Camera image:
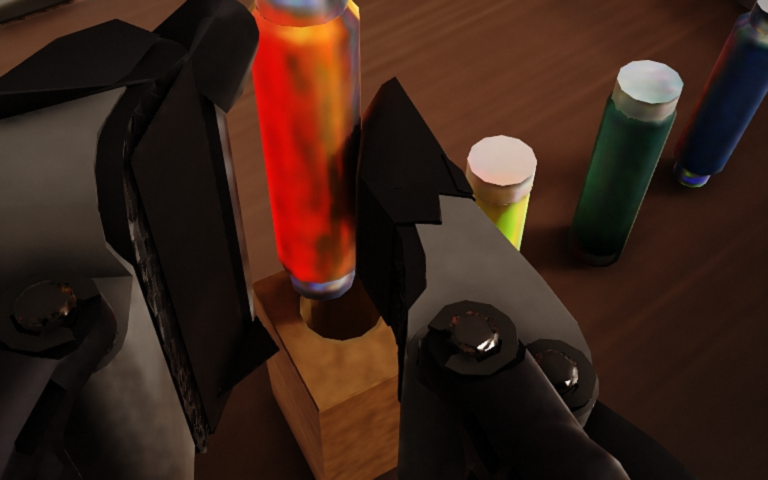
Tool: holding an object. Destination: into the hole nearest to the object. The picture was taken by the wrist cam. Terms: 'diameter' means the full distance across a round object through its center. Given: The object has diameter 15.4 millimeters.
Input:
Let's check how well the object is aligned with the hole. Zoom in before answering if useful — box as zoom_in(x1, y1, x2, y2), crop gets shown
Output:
zoom_in(130, 0, 500, 370)
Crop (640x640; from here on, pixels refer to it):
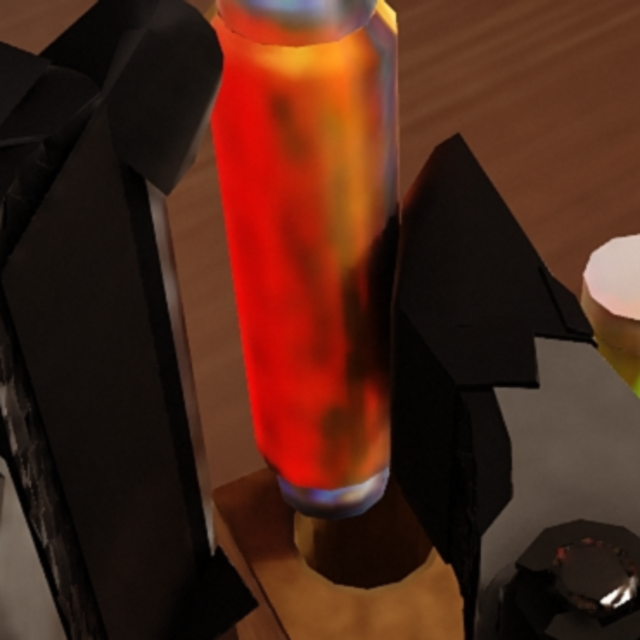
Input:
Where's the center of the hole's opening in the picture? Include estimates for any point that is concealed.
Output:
(365, 525)
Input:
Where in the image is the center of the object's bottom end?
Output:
(333, 476)
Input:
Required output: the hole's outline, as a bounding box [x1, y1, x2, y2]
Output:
[294, 465, 437, 588]
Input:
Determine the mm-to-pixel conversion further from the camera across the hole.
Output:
7.7
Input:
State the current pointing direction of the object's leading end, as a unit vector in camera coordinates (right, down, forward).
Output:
[-0.01, 0.67, 0.74]
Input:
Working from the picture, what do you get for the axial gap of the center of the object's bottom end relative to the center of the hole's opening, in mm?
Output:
5.7 mm
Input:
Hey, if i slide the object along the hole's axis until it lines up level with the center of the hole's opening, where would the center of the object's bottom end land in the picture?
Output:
(335, 505)
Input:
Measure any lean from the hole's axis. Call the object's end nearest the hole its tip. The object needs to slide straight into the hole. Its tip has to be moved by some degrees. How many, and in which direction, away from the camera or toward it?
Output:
5 degrees, away from the camera.
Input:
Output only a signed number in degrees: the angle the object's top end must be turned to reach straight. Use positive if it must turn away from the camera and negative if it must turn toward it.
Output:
-5
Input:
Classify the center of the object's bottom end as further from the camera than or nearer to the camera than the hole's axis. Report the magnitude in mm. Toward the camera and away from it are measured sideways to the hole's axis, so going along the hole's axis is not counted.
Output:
further, 2.8 mm
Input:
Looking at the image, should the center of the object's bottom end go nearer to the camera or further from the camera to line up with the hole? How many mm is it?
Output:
nearer, 2.8 mm
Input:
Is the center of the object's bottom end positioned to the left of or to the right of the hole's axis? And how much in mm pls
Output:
left, 3.3 mm
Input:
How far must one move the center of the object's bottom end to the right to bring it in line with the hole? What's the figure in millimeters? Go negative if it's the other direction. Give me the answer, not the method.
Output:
3.3
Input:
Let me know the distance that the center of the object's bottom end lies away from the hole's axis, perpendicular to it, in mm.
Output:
4.4 mm
